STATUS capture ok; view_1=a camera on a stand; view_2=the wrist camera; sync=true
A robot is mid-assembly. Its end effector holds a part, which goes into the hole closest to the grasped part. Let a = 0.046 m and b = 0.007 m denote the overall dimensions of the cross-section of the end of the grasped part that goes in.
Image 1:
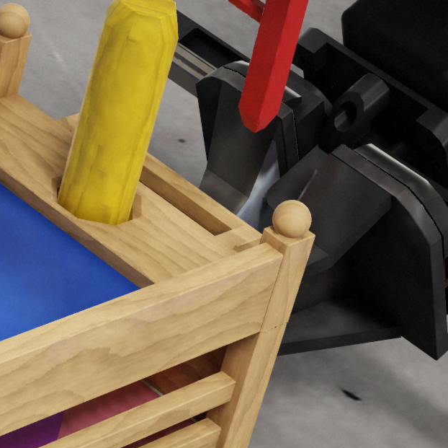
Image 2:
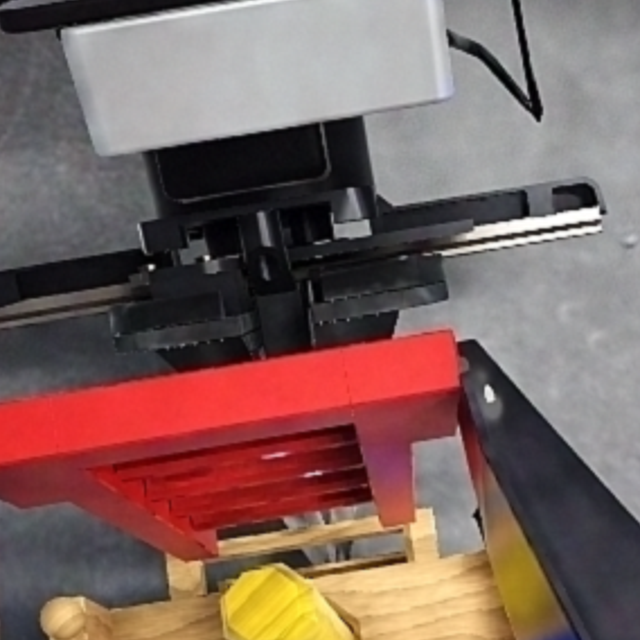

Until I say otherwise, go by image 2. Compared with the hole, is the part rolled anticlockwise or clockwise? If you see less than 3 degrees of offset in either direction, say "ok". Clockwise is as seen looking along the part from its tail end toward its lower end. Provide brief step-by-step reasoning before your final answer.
Across its lower end, its midline runs from (192, 547) to (408, 510)
Matched to the hole, that would run from (192, 545) to (408, 512)
So it's rolled about 1° anticlockwise
=> ok
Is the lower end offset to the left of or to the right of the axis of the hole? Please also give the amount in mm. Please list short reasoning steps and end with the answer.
Lower end at (300, 528), hole at (301, 557)
Gap along the axis ≈ 30.1 mm
Pushed straight in, it lands at (323, 561)
Its miss has a component of 22.2 px to the right
Scale that way ≈ 4.37 px/mm
Offset = 22.2 / 4.37 = 5.1 mm
=> Right, 5.1 mm
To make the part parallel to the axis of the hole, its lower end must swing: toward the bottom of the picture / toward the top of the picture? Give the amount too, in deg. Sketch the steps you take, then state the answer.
Lower end at (300, 528)
50 mm back along its center line: (265, 483)
If it were straight, that would be at (246, 450)
The difference has a component of 32.7 px toward the bottom of the picture
At about 6.14 px/mm, that's 32.7 / 6.14 = 5.3 mm
Its tail end leans asin(5.3 / 50) = 6° that way, so its lower end points toward the top of the picture
=> Down, 6 degrees
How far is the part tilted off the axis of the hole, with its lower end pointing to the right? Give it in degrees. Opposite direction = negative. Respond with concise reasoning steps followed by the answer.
Lower end at (300, 528)
50 mm back along its center line: (265, 483)
If it were straight, that would be at (246, 450)
The difference has a component of 20.4 px to the right
At about 6.34 px/mm, that's 20.4 / 6.34 = 3.2 mm
Its tail end leans asin(3.2 / 50) = 4° that way, so its lower end points to the left
=> -4
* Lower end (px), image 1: (194, 83)
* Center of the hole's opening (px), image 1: (155, 177)
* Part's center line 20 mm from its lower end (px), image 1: (211, 15)
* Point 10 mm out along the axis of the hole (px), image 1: (165, 143)
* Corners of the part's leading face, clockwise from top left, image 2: (190, 535), (406, 498), (410, 521), (194, 559)
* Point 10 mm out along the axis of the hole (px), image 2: (293, 547)
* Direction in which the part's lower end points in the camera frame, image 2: [-0.03, 0.11, 0.99]
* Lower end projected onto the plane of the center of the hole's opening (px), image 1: (164, 189)
